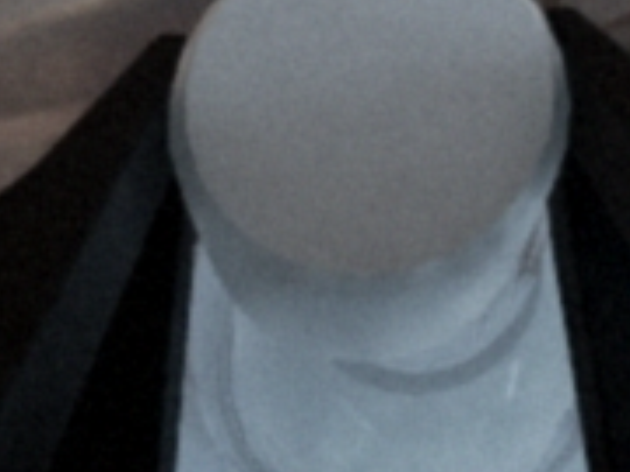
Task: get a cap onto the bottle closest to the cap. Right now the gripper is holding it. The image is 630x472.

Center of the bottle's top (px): (425, 215)
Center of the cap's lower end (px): (366, 197)
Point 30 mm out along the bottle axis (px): (435, 128)
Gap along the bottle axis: 20.5 mm
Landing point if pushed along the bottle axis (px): (368, 247)
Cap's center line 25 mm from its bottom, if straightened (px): (364, 108)
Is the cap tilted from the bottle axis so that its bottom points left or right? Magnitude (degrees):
Left, 1.0 deg
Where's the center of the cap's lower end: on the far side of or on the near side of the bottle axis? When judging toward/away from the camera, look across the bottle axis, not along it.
Near side
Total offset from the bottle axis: 8.5 mm
